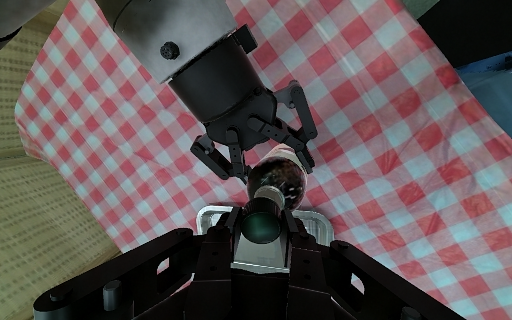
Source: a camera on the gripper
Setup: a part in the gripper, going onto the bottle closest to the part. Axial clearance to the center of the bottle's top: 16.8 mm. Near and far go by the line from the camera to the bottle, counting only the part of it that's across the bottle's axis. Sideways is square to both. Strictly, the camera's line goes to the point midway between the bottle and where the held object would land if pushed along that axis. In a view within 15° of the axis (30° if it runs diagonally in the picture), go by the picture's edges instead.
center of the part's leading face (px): [261, 213]
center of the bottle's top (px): [265, 207]
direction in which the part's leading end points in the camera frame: [0.06, -0.37, 0.93]
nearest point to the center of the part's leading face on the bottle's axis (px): [261, 217]
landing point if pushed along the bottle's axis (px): [266, 204]
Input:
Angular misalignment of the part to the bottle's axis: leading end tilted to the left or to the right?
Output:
left
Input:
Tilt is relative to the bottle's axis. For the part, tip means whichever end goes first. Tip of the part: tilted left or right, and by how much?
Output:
Left by 13.6°
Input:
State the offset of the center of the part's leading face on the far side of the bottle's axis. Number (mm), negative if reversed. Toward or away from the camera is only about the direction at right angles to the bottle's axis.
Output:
-3.4
